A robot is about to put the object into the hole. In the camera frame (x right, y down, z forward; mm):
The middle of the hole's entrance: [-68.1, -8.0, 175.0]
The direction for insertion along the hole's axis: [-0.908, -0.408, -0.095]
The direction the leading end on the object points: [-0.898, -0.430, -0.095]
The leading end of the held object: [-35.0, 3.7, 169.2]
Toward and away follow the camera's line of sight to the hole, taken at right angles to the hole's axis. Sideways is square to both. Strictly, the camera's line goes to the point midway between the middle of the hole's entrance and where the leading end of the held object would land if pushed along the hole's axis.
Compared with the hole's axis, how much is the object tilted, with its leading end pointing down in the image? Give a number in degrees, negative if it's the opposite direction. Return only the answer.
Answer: -1.4
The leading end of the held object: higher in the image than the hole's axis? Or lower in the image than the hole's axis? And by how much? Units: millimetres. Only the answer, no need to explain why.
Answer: 1.8 mm higher
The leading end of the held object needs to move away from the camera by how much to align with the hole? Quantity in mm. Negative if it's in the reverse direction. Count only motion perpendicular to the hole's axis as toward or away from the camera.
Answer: 9.3
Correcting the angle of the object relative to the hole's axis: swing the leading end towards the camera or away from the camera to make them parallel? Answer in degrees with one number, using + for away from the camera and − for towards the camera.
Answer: 0.2
